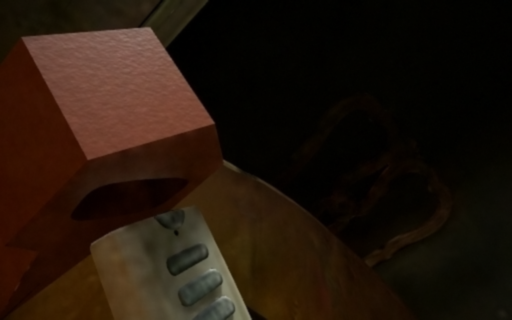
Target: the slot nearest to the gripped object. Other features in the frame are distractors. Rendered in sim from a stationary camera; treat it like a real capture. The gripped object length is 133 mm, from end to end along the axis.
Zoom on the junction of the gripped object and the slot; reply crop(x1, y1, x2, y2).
crop(0, 80, 240, 320)
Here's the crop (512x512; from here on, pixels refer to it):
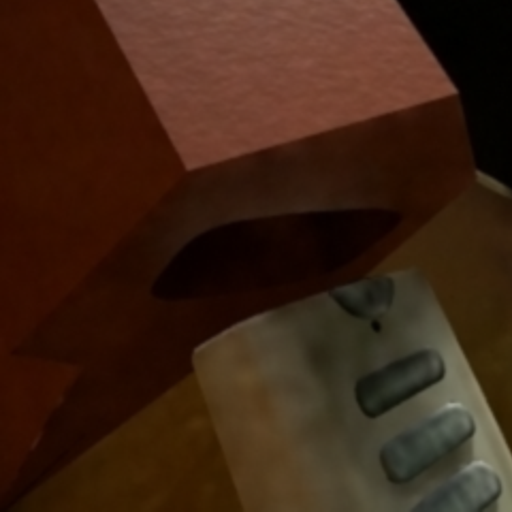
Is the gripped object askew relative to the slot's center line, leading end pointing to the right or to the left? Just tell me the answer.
right
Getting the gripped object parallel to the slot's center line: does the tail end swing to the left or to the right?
right
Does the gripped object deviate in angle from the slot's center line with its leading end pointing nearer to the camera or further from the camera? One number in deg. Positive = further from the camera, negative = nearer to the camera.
-10.5
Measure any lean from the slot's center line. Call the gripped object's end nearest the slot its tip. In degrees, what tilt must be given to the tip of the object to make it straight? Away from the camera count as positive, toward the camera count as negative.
+10.5°
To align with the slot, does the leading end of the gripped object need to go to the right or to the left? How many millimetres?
0.6 mm right
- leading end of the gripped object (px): (313, 301)
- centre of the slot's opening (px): (289, 251)
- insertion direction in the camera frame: [-0.55, -0.80, 0.26]
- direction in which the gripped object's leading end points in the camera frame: [-0.42, -0.90, 0.12]
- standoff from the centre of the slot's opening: 9.8 mm
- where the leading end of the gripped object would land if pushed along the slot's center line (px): (286, 254)
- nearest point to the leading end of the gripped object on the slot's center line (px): (316, 299)
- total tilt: 12.3 deg
